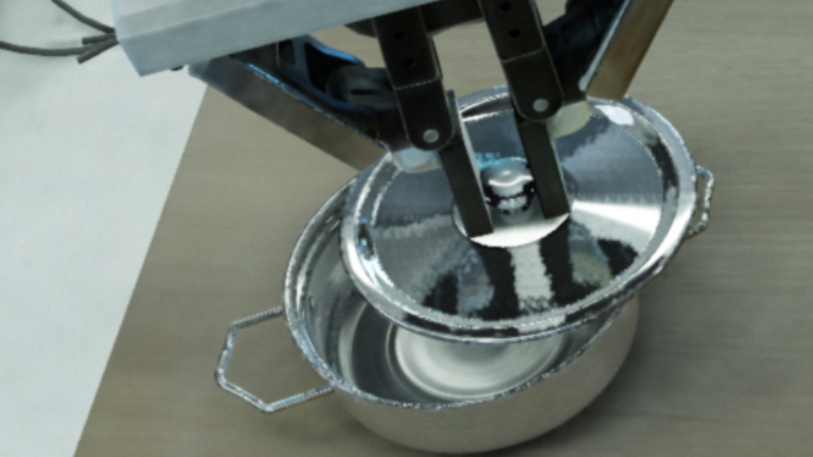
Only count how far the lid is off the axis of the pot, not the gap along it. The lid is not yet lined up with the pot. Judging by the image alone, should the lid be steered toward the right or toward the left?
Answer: Toward the left

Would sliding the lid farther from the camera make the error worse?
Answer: Yes

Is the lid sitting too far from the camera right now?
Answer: Yes
